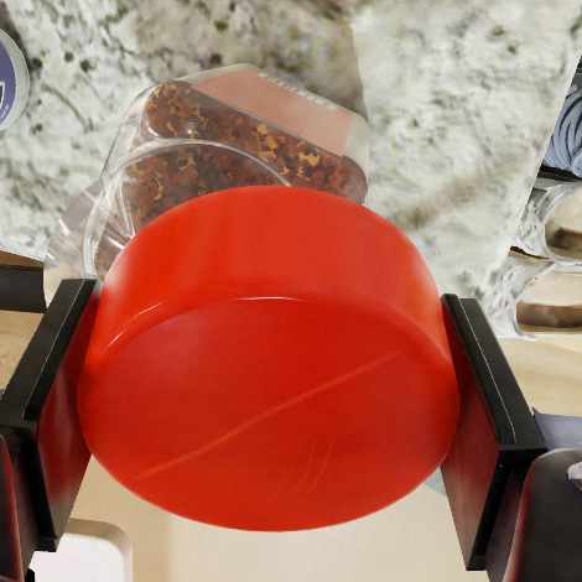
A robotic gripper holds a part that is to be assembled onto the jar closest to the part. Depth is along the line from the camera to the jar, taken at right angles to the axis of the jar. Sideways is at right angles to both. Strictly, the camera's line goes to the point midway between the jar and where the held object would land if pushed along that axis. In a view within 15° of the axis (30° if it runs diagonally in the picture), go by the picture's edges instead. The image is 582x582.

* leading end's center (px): (269, 328)
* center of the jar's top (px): (172, 299)
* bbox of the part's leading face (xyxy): [102, 183, 438, 433]
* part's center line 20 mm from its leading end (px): (268, 423)
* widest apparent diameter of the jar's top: 273 px
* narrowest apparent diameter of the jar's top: 245 px
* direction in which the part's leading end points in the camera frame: [0.02, -0.66, 0.76]
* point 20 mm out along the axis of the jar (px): (140, 343)
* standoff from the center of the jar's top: 11 mm
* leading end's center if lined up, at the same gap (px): (155, 322)
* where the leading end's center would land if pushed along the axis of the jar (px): (277, 304)
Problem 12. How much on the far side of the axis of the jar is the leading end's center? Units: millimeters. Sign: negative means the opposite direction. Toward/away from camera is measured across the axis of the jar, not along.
-9
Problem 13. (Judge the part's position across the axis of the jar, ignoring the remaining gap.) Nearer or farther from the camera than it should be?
nearer
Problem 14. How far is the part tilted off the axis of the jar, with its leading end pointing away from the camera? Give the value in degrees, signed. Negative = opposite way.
-16
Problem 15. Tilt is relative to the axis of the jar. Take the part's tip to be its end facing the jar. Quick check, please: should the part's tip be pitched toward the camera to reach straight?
No
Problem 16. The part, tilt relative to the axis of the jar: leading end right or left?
left
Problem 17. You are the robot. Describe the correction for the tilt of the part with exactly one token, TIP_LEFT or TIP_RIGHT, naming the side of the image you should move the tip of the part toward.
TIP_RIGHT
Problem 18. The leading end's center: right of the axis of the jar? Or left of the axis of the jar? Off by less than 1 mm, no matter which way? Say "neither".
right
